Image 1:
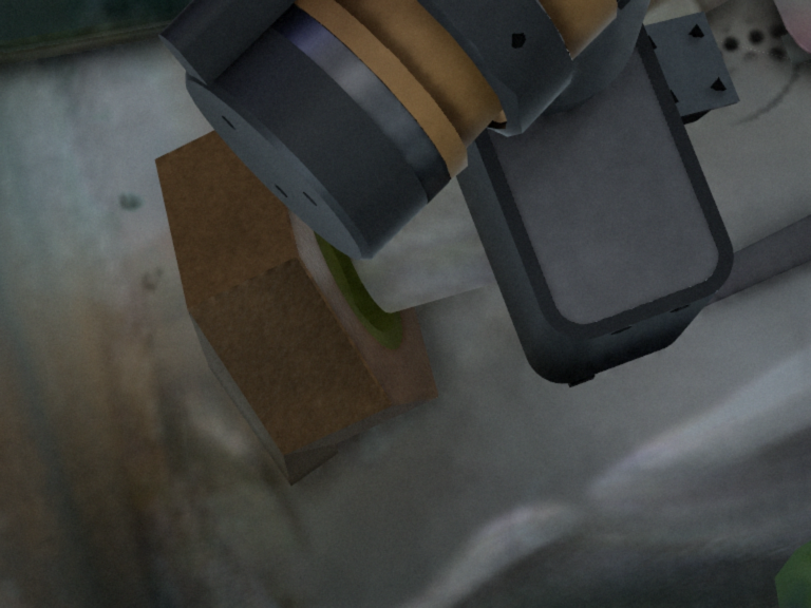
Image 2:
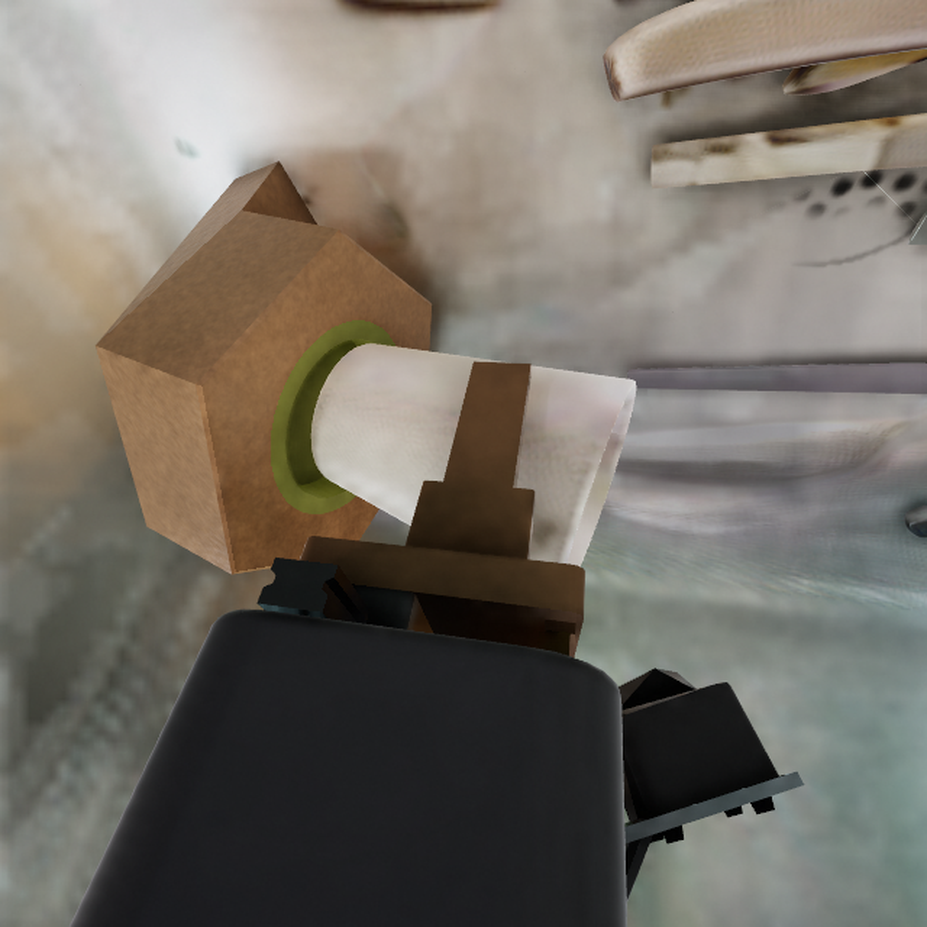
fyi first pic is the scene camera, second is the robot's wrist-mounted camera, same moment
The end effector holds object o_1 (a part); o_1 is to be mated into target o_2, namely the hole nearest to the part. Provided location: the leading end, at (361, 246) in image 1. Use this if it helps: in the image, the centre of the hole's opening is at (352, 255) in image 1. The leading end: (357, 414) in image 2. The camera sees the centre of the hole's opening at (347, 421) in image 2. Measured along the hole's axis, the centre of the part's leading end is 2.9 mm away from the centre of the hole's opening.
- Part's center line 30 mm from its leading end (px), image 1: (452, 207)
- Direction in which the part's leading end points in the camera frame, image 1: [-0.90, 0.38, 0.21]
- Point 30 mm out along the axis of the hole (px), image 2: (428, 450)
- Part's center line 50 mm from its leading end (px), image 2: (507, 464)
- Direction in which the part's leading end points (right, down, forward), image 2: [-0.89, -0.31, 0.33]
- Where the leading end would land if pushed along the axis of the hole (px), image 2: (349, 411)
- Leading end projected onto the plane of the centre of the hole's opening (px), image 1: (353, 250)
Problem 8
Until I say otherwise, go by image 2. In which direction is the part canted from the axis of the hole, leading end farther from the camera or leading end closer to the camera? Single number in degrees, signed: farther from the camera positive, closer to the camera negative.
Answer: -3
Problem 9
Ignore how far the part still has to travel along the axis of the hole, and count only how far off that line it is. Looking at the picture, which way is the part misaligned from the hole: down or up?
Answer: Up
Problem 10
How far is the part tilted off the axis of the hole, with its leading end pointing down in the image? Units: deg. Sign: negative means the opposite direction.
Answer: +1
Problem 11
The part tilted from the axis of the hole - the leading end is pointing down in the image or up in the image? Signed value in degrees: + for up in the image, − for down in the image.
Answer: -1
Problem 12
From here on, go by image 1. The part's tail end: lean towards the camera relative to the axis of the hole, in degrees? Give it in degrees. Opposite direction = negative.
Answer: -2
